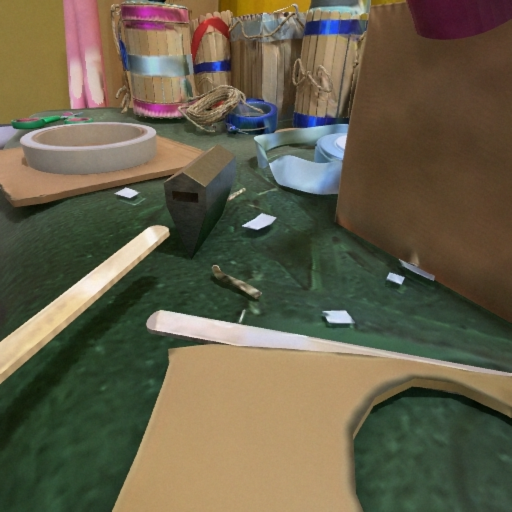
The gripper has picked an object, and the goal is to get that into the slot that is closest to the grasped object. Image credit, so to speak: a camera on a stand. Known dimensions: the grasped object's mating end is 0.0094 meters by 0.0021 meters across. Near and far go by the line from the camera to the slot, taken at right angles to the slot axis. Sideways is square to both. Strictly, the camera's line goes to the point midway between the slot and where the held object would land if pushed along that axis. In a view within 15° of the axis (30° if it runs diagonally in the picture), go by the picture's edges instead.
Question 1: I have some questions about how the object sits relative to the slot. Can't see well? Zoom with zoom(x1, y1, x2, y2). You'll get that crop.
zoom(90, 180, 210, 300)
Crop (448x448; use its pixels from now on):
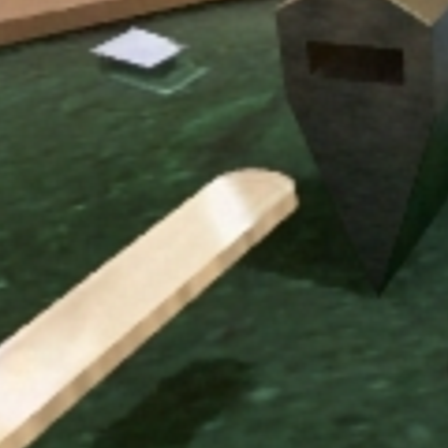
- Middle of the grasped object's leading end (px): [271, 179]
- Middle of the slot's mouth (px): [355, 63]
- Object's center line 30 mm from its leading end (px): [70, 343]
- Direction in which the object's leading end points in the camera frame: [0.35, -0.52, 0.77]
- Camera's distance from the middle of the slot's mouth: 14.8 cm
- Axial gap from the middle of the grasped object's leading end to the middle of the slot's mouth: 20.0 mm
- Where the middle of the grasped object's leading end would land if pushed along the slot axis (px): [346, 104]
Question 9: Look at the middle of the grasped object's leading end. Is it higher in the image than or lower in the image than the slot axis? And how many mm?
Lower, 2.5 mm
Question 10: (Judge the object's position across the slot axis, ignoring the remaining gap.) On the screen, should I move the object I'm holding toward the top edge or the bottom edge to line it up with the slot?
top
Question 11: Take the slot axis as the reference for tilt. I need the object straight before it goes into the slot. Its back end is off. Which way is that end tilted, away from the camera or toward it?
Away from the camera.
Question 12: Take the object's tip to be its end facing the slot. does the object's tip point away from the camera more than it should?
no
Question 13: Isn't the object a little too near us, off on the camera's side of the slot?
No
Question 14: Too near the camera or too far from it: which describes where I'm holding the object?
Too far from it.
